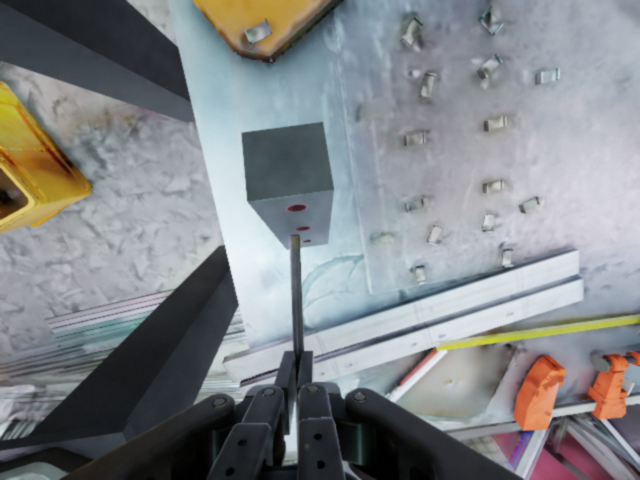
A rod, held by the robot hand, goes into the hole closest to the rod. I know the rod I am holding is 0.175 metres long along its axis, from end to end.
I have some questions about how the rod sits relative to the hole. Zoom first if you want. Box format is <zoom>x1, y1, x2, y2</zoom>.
<zoom>230, 210, 330, 310</zoom>
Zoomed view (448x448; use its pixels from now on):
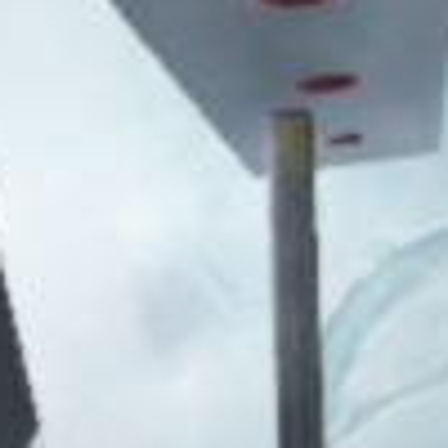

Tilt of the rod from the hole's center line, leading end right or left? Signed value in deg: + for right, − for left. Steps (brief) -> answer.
Leading end at (289, 110)
30 mm back along its center line: (297, 346)
If it were straight, that would be at (318, 349)
The difference has a component of 22.2 px left
At about 8.11 px/mm, that's 22.2 / 8.11 = 2.7 mm
Its tail end leans asin(2.7 / 30) = 5° that way, so its leading end points right
Answer: 5

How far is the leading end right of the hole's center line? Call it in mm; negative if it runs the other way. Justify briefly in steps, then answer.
Leading end at (289, 110), hole at (327, 83)
Gap along the axis ≈ 2.9 mm
Pushed straight in, it lands at (286, 87)
Its miss has a component of 41.2 px left
Scale that way ≈ 7.88 px/mm
Offset = 41.2 / 7.88 = 5.2 mm
Answer: -5.2

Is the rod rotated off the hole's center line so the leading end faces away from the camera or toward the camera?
Toward

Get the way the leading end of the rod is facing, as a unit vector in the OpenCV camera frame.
[-0.03, -1.00, -0.03]
